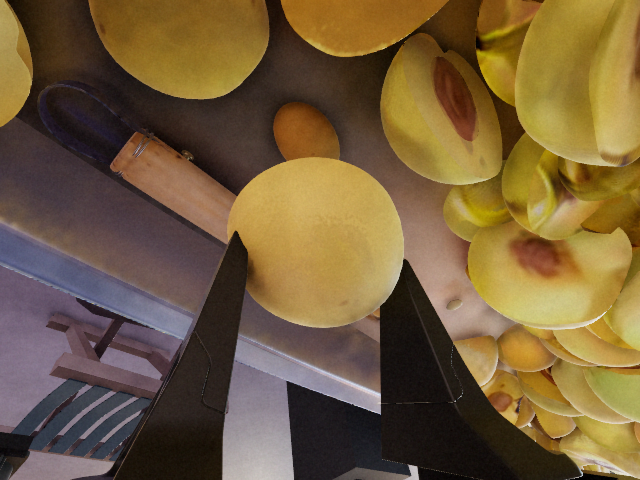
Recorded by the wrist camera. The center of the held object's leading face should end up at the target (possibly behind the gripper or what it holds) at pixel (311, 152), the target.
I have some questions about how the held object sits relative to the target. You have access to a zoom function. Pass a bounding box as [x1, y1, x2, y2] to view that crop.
[190, 100, 500, 410]
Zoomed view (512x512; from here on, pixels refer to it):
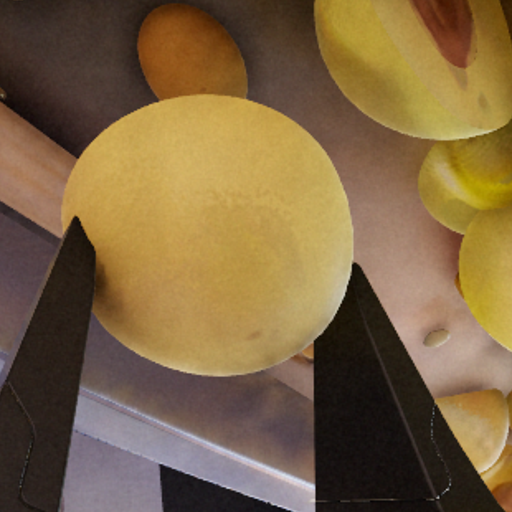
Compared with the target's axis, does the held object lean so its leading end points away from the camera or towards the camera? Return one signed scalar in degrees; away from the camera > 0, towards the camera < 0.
1
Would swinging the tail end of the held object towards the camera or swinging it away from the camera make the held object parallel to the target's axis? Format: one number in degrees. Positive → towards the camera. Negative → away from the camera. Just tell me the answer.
-1
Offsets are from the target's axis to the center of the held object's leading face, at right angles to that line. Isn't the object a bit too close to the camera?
No
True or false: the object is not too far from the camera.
False
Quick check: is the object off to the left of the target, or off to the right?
It's off to the left.
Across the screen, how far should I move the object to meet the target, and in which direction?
6.3 mm to the right
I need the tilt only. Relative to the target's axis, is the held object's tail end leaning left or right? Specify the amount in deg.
5 degrees right
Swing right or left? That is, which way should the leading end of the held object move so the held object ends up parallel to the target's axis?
Right
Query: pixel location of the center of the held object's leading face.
(213,233)
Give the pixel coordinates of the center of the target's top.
(201,86)
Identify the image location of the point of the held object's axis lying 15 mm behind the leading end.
(230,277)
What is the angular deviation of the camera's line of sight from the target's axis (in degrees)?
27
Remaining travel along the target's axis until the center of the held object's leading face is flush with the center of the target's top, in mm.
52.8 mm
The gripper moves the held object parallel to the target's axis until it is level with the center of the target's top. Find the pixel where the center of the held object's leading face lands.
(187,118)
